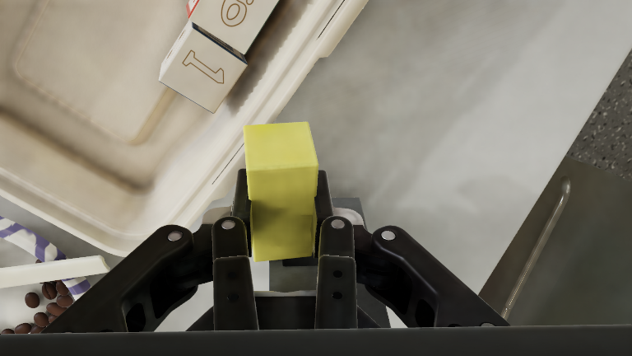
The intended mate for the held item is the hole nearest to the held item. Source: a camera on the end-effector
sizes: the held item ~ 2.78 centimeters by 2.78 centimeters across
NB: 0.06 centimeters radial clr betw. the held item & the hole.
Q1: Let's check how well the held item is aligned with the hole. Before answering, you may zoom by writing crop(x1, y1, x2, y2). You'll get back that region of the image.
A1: crop(140, 106, 390, 356)
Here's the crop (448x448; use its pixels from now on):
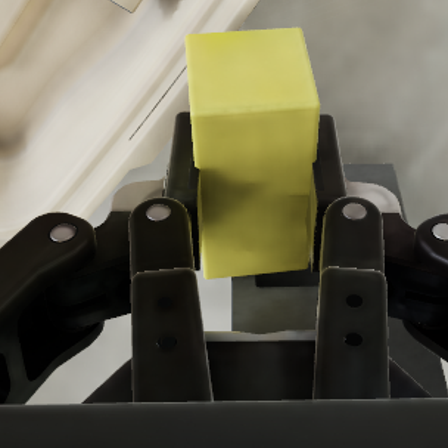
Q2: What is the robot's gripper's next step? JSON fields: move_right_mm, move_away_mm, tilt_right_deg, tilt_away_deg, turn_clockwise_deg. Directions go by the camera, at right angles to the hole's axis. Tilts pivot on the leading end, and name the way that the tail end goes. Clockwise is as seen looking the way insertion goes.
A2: {"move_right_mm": 15.5, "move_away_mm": -1.4, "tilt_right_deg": 0, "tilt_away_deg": 7, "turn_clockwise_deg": 5}
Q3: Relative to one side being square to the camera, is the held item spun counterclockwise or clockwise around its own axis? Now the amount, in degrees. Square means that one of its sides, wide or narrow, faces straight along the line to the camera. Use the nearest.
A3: Counterclockwise, 5.6°
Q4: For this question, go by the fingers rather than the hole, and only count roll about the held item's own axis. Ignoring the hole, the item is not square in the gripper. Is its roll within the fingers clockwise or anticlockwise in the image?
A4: Anticlockwise
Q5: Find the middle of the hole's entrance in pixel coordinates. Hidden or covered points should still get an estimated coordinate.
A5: (307, 246)
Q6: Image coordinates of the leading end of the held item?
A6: (251, 234)
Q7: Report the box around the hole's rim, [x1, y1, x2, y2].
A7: [253, 208, 365, 287]
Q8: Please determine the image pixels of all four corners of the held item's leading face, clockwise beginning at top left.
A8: (197, 200), (294, 191), (308, 270), (204, 281)
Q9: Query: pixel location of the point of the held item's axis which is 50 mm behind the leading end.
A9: (250, 101)
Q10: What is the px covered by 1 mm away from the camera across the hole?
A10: 2.6
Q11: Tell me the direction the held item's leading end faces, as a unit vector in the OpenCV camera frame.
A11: [-0.05, 0.71, 0.70]
